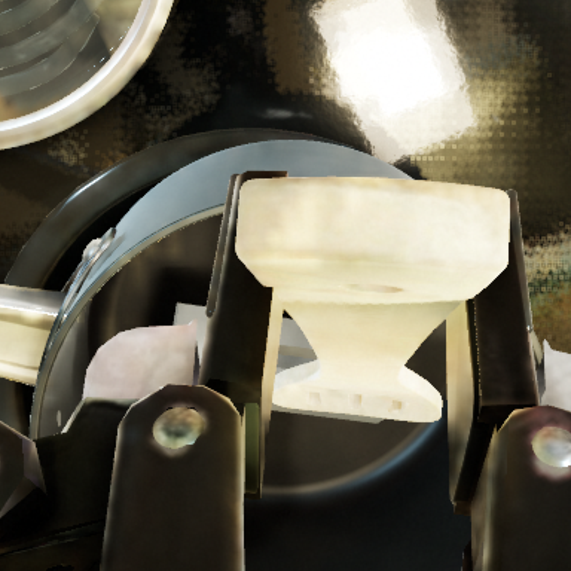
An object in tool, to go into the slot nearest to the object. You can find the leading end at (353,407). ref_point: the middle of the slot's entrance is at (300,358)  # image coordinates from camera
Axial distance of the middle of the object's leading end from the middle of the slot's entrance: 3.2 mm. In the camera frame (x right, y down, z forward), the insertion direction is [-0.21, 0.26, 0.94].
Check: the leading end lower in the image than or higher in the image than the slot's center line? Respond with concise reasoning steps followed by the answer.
Leading end at (353,407), slot at (300,358)
Gap along the axis ≈ 3.2 mm
Pushed straight in, it lands at (352,408)
Its miss has a component of 48.1 px toward the bottom of the picture
Scale that way ≈ 2.64 px/mm
Offset = 48.1 / 2.64 = 18.2 mm
Answer: lower
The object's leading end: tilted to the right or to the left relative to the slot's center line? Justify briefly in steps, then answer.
Leading end at (353,407)
50 mm back along its center line: (355,397)
If it were straight, that would be at (378,390)
The difference has a component of 22.6 px to the left
At about 3.0 px/mm, that's 22.6 / 3.0 = 7.5 mm
Its back end leans asin(7.5 / 50) = 9° that way, so its leading end points to the right
Answer: right
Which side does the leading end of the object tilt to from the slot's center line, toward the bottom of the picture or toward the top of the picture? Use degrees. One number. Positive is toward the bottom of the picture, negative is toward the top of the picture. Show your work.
Leading end at (353,407)
50 mm back along its center line: (355,397)
If it were straight, that would be at (378,390)
The difference has a component of 7.7 px toward the bottom of the picture
At about 3.05 px/mm, that's 7.7 / 3.05 = 2.5 mm
Its back end leans asin(2.5 / 50) = 3° that way, so its leading end points toward the top of the picture
Answer: -3
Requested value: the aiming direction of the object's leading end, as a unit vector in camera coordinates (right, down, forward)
[-0.06, 0.21, 0.98]
